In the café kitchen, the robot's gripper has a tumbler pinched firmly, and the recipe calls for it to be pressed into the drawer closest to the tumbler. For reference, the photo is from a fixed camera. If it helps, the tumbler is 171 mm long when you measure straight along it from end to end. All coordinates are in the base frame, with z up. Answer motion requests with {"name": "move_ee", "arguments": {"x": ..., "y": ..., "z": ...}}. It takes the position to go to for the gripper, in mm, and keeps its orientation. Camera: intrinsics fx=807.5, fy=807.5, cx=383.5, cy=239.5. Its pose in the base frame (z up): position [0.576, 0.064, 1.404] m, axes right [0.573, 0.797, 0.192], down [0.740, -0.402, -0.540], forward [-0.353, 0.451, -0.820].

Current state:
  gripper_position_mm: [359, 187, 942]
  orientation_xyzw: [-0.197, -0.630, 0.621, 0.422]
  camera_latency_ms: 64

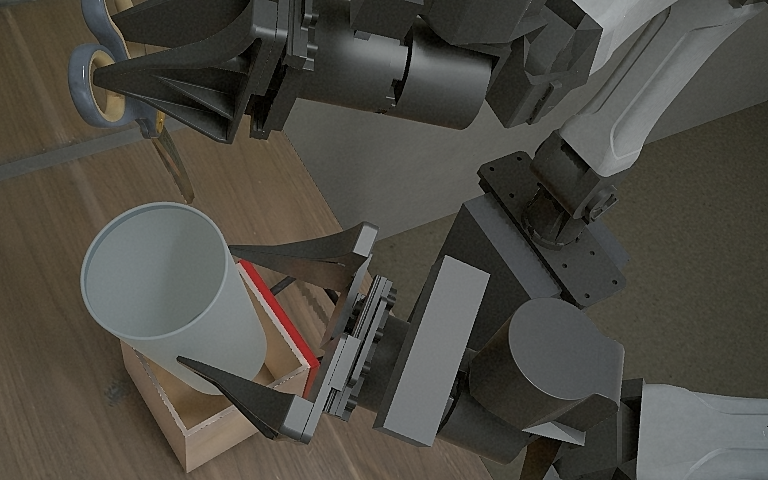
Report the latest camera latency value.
64 ms
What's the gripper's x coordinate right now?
359 mm
